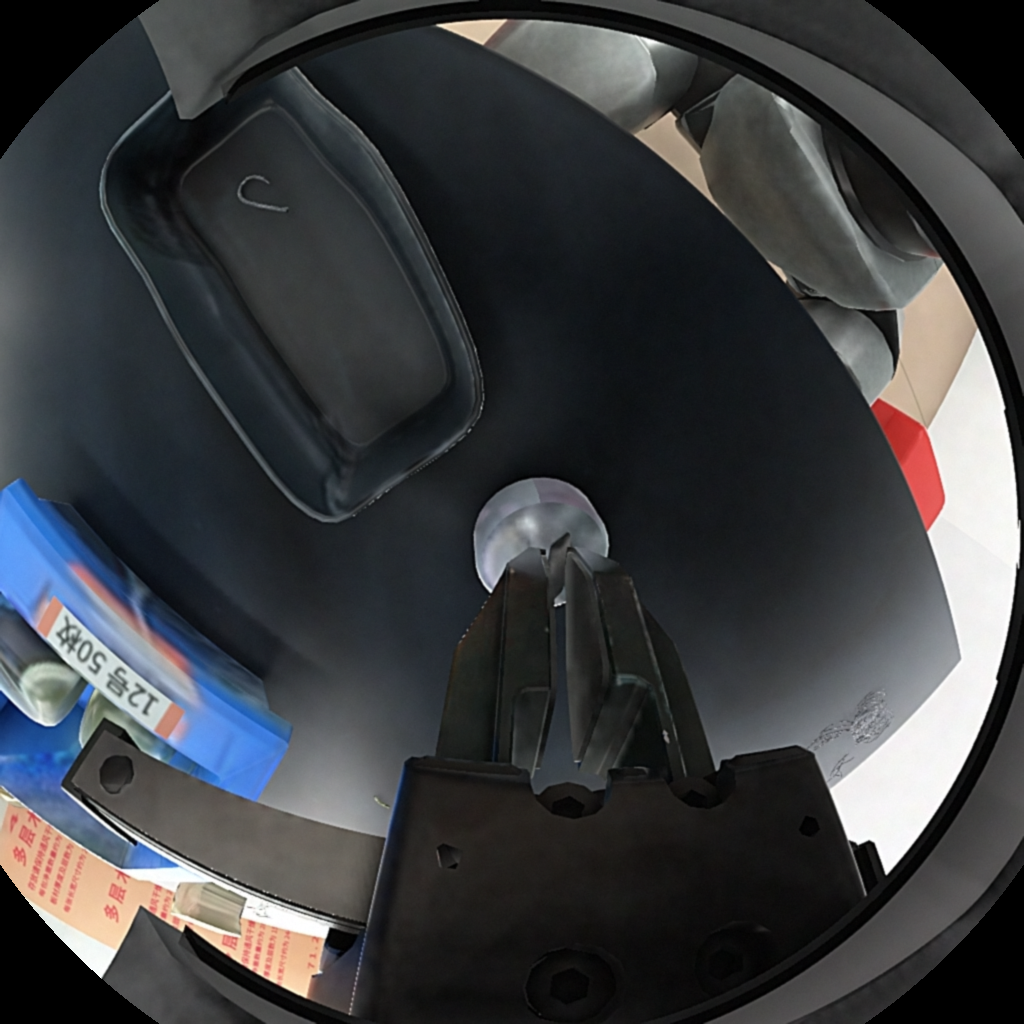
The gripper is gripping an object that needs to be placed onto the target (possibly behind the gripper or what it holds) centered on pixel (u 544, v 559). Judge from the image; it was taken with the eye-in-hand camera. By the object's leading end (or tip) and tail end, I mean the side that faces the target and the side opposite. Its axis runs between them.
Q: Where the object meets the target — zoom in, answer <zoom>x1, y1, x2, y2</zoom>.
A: <zoom>420, 400, 720, 700</zoom>
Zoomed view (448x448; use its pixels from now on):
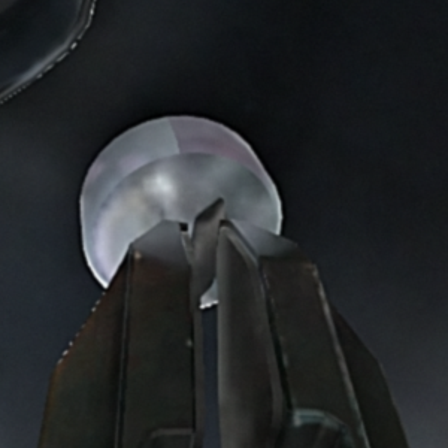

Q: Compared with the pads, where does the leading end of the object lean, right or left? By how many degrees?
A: Can't tell exactly from this view: somewhere between 22° left and 6° right. I'd look again from closer, or from another side.

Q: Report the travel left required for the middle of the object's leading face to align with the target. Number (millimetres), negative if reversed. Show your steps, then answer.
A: Leading end at x=205, y=247, target at x=186, y=237
Gap along the axis ≈ 4.6 mm
Pushed straight on, it lands at x=200, y=233
Its miss has a component of 14.6 px right
Scale that way ≈ 5.6 px/mm
Offset = 14.6 / 5.6 = 2.6 mm
So: 2.6

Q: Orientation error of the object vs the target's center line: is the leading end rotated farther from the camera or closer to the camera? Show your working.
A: If it were straight, the object would be seen about 36° from end-on
It's seen about 16° from end-on
Its tail end leans 36 - 16 = 20° closer to the camera, so its leading end points farther from the camera
So: farther
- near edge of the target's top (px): x=155, y=153
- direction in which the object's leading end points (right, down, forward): [0.02, -0.13, 0.99]
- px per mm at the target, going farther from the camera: 4.6
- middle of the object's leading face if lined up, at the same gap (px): x=190, y=252
